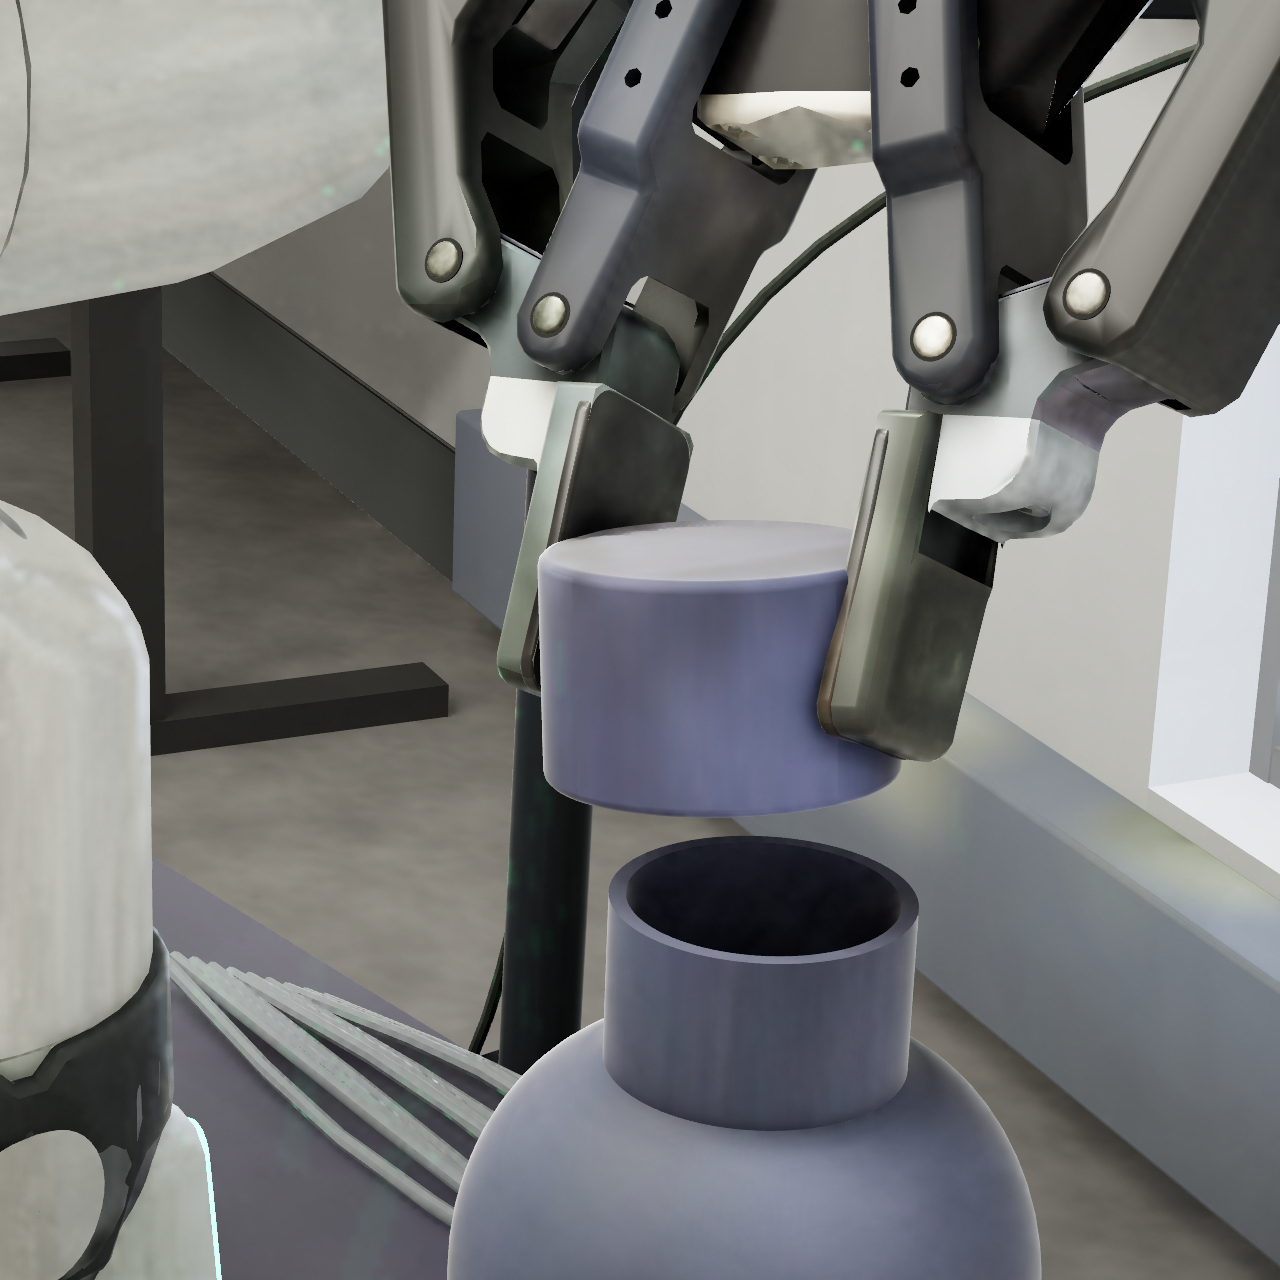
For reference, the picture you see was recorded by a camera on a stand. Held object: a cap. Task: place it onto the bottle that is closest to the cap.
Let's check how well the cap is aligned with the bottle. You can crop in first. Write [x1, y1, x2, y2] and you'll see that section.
[400, 400, 1120, 1120]
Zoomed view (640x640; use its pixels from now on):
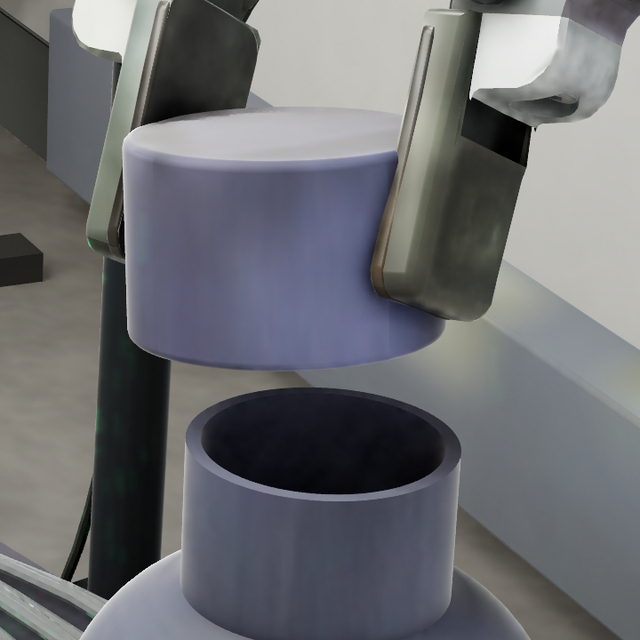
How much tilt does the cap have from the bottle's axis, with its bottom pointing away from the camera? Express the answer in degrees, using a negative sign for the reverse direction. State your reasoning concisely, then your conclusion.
If it were straight, the cap would be seen about 68° from end-on
It's seen about 76° from end-on
Its rear end leans 76 - 68 = 8° away from the camera, so its bottom points towards the camera
Final answer: -8
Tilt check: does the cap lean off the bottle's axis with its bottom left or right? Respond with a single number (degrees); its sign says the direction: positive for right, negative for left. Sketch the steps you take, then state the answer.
Bottom at (286, 333)
20 mm back along its center line: (284, 186)
If it were straight, that would be at (293, 192)
The difference has a component of 9.9 px left
At about 7.6 px/mm, that's 9.9 / 7.6 = 1.3 mm
Its rear end leans asin(1.3 / 20) = 4° that way, so its bottom points right
Final answer: +4
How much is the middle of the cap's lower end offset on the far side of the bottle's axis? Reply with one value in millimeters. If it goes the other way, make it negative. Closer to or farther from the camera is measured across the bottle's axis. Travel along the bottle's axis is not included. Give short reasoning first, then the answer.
Bottom at (286, 333), bottle at (323, 441)
Gap along the axis ≈ 11.7 mm
Pushed straight on, it lands at (282, 413)
Its miss has a component of 26.2 px away from the camera
Scale that way ≈ 3.04 px/mm
Offset = 26.2 / 3.04 = 8.6 mm
Final answer: +8.6
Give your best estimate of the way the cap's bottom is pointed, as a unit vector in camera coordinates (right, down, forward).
[0.02, 0.98, 0.20]
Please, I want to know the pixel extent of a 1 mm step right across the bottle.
7.6
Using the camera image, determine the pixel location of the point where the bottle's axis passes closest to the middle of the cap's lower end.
(327, 360)
